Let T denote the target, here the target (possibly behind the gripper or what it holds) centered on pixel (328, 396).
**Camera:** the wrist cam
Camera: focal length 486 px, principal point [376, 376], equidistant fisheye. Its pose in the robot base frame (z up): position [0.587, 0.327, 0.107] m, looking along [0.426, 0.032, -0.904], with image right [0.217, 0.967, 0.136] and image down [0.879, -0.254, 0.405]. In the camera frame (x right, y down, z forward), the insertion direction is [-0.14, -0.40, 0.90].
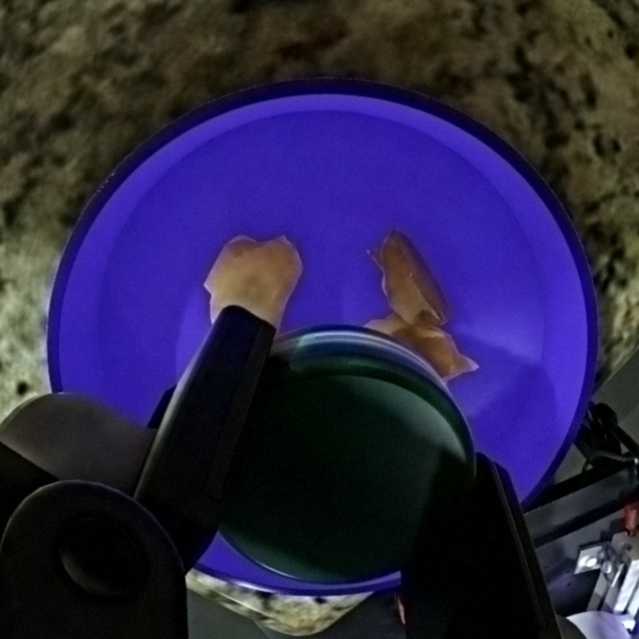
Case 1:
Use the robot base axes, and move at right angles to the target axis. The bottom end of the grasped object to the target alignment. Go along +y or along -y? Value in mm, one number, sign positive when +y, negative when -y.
0.0
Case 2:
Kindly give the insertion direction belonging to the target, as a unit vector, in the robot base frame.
[0.00, 0.00, -1.00]
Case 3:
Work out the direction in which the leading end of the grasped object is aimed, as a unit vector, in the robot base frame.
[0.01, 0.00, -1.00]
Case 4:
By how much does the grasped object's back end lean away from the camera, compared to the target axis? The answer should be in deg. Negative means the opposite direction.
-1
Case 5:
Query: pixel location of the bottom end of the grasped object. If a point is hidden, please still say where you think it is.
[333, 441]
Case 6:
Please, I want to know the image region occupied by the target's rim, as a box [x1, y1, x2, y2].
[58, 93, 586, 589]
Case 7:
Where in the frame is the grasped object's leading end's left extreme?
[213, 453]
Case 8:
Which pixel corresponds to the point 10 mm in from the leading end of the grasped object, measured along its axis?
[337, 477]
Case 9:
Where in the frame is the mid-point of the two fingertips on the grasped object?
[346, 428]
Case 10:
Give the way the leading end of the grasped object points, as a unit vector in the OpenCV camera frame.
[-0.13, -0.40, 0.91]
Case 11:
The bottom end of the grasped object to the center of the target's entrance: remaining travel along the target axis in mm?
16.2 mm
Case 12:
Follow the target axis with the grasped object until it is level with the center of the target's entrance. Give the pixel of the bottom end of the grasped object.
[328, 397]
